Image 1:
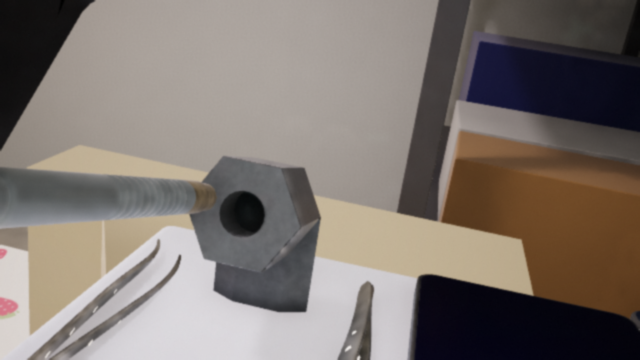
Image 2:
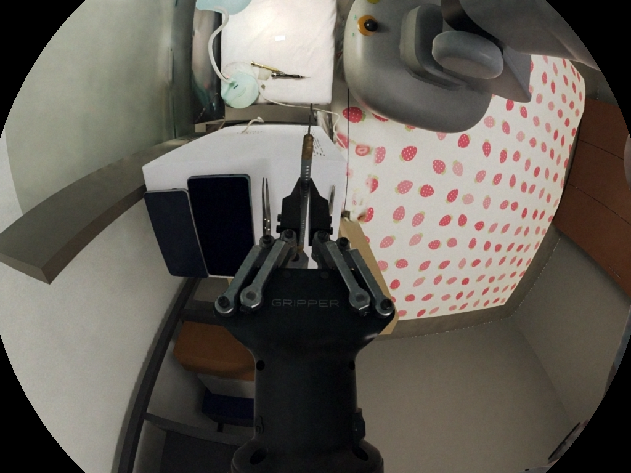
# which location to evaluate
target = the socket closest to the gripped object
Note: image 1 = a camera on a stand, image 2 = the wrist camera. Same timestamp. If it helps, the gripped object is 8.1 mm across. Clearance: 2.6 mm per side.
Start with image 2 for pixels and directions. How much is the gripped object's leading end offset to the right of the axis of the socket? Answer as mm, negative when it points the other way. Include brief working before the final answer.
Leading end at (299, 251), socket at (294, 257)
Gap along the axis ≈ 16.2 mm
Pushed straight in, it lands at (299, 260)
Its miss has a component of 5.3 px to the right
Scale that way ≈ 0.84 px/mm
Offset = 5.3 / 0.84 = 6.3 mm
=> 6.3
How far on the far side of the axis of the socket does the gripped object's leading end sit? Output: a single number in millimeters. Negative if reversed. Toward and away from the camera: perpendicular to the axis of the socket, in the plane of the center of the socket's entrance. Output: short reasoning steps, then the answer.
Image 2: leading end at (299, 251), socket at (294, 257)
Image 1: leading end at (205, 197), socket at (241, 214)
Let g be the gap along the axis, d the offset away from image 2's camera, and s the offset to the right in image 2
s ≈ 6.3 mm
In image 2 it looks 6.1 mm out along the axis: 0.6 g + 0.8 d - 0.02 s = 6.1
In image 1 it looks -6.8 mm across the axis (down is positive): 0.89 d - 0.45 s = -6.8
Solving: g = 16.3 mm, d = -4.5 mm
=> -4.5
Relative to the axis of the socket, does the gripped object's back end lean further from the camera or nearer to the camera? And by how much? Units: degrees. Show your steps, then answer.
If it were straight, the gripped object would be seen about 38° from end-on
It's seen about 36° from end-on
Its back end leans 38 - 36 = 2° nearer to the camera, so its leading end points further from the camera
=> nearer, 2°
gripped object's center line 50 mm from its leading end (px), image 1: (113, 197)
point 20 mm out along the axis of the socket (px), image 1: (220, 220)
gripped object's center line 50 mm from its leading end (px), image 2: (301, 221)
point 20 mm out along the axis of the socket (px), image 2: (294, 246)
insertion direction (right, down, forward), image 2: [-0.09, 0.67, 0.74]
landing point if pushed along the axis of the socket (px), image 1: (224, 194)
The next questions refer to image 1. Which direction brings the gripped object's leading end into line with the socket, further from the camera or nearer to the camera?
nearer
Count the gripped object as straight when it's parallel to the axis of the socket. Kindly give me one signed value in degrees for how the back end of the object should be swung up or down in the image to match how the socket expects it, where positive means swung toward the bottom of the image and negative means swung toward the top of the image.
+3°
